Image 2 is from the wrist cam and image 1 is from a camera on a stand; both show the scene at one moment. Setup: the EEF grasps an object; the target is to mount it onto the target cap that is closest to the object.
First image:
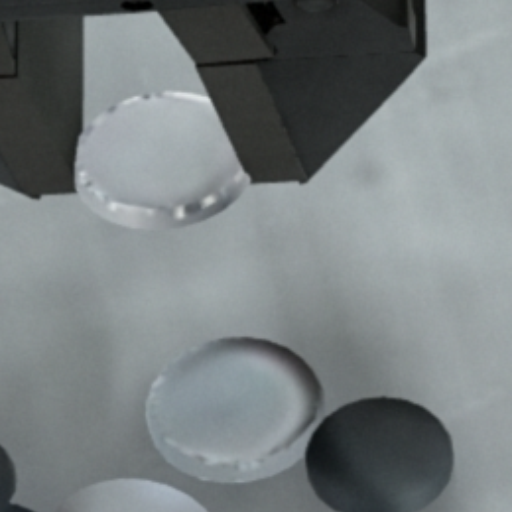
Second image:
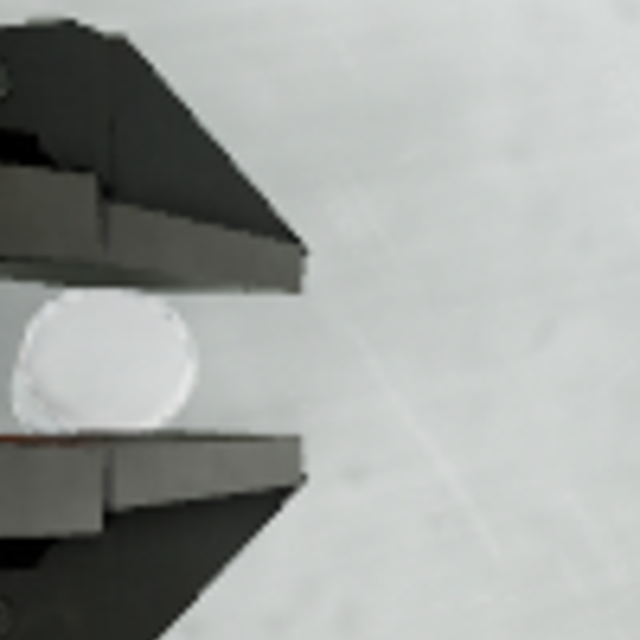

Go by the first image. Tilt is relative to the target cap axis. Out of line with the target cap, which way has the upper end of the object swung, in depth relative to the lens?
Away from the lens
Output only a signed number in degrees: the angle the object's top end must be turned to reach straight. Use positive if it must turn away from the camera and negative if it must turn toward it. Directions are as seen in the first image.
-4
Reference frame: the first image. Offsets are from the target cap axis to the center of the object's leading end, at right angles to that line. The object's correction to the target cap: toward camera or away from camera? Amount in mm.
Toward camera, 9.5 mm.
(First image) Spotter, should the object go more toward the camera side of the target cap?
Yes
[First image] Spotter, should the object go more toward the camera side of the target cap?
Yes
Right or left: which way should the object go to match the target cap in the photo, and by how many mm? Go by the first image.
Right, 4.4 mm
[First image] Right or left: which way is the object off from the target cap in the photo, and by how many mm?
Left, 4.4 mm
